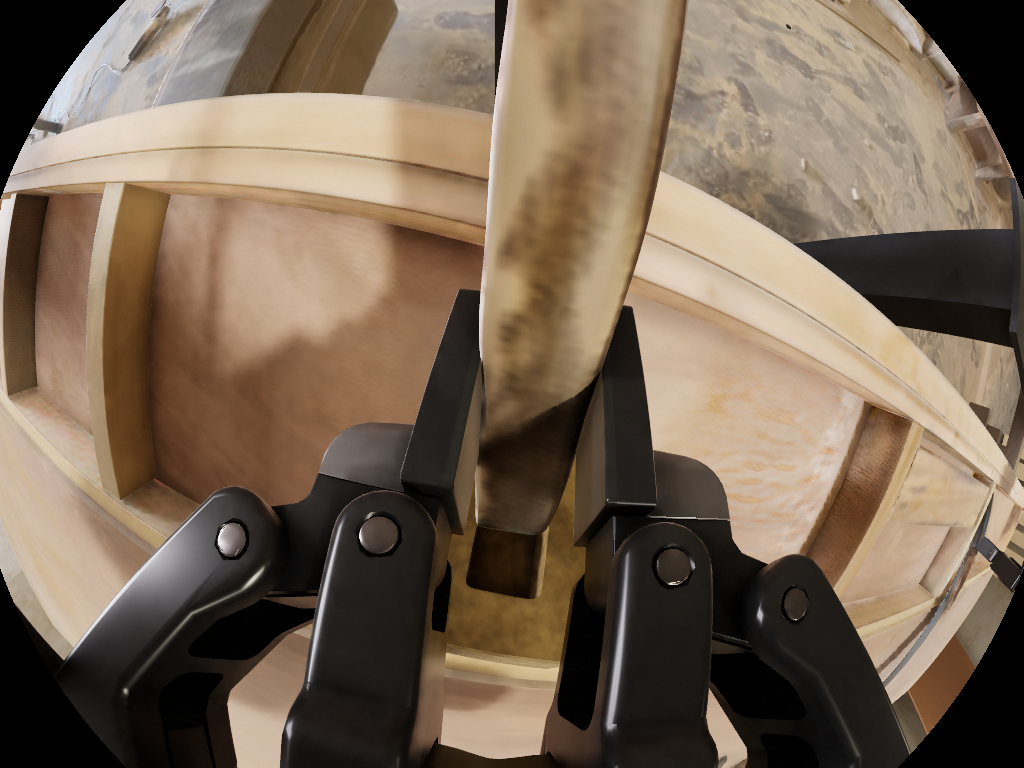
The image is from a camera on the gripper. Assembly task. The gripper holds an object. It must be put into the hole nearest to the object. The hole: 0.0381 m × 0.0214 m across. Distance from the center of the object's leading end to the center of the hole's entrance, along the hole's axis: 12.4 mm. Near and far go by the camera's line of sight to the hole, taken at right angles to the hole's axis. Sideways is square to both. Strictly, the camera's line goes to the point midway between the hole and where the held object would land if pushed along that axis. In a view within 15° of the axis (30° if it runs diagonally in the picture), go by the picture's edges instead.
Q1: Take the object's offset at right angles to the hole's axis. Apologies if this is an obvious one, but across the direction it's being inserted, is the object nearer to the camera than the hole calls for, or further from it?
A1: further
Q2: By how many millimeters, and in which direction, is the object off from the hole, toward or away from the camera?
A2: 10.4 mm away from the camera
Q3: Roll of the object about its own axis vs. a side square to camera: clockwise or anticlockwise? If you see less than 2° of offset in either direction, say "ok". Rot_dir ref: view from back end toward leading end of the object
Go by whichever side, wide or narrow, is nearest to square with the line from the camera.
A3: ok
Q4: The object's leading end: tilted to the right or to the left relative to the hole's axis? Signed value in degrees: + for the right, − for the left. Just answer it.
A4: +9.2
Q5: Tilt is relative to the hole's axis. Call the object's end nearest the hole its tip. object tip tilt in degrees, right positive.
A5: 9.2
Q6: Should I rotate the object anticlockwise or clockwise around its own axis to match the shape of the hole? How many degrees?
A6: anticlockwise, 0.3°
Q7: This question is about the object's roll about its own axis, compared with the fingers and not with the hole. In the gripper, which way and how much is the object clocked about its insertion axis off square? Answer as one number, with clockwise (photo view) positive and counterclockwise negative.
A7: 2.8°
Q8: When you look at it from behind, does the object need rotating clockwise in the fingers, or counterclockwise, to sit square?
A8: counterclockwise
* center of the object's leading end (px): [520, 475]
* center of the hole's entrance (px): [512, 532]
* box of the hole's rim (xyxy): [463, 470, 552, 601]
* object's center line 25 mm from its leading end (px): [531, 414]
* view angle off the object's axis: 34.3°
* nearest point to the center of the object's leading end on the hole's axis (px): [524, 514]
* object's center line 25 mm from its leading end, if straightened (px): [549, 418]
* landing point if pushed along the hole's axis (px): [509, 496]
